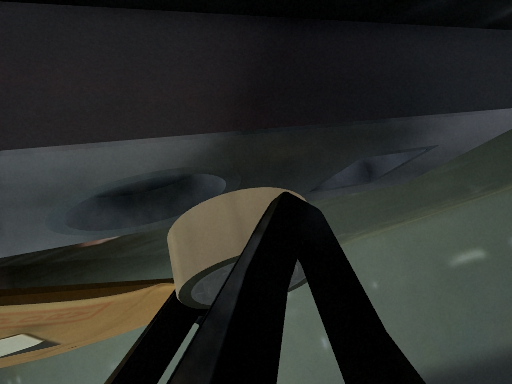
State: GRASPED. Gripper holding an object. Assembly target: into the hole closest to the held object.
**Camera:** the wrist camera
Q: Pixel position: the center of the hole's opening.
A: [148, 204]

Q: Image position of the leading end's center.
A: [239, 226]

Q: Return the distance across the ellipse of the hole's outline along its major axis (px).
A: 166 px

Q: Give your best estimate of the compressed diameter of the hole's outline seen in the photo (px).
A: 44 px

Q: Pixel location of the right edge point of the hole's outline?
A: [226, 184]

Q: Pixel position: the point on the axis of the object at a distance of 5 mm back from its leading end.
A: [243, 241]

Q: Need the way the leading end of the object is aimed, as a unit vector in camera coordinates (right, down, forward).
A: [-0.24, -0.84, 0.49]

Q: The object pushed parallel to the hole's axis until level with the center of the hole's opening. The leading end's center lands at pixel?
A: [229, 193]

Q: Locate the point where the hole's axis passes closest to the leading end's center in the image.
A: [157, 241]

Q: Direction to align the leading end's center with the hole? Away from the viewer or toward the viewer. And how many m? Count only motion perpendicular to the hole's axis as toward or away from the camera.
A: toward, 0.0110 m

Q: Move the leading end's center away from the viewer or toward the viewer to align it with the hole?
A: toward

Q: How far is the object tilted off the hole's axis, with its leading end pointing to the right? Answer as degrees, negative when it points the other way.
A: 3

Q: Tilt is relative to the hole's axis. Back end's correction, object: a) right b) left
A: a

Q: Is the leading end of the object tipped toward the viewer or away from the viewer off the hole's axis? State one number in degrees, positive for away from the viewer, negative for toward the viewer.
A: 16

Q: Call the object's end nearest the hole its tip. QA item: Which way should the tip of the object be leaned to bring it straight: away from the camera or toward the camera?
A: The tip should be leaned 16° toward the camera.
